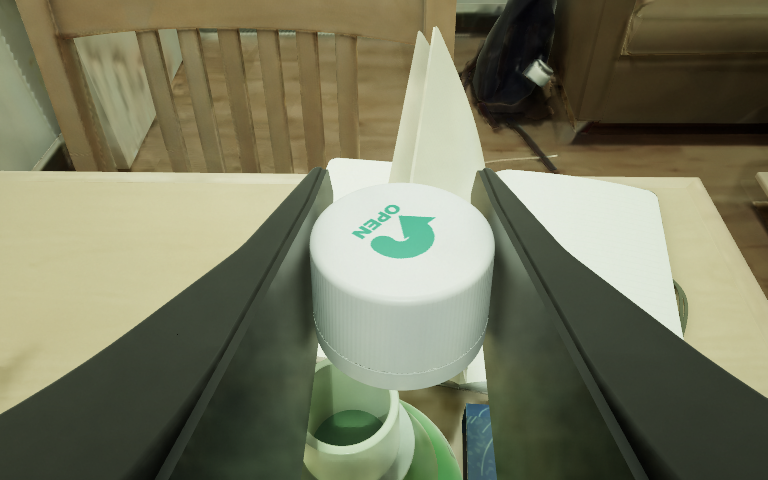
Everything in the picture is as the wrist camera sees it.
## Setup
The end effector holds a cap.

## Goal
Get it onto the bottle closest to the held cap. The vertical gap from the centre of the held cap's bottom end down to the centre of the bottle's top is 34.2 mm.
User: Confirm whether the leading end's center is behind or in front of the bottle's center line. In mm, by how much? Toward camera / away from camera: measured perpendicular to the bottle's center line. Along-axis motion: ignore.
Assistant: 3 mm in front

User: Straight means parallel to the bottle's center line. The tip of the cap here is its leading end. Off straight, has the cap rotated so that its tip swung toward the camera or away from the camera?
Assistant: Toward the camera

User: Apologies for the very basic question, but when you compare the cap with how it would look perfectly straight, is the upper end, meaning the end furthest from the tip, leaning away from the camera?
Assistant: Yes
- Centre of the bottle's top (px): (344, 401)
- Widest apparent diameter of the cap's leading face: 170 px
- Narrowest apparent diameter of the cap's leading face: 129 px
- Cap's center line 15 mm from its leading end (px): (401, 258)
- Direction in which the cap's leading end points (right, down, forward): [0.01, 0.76, 0.65]
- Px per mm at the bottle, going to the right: 4.4
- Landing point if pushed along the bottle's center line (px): (400, 409)
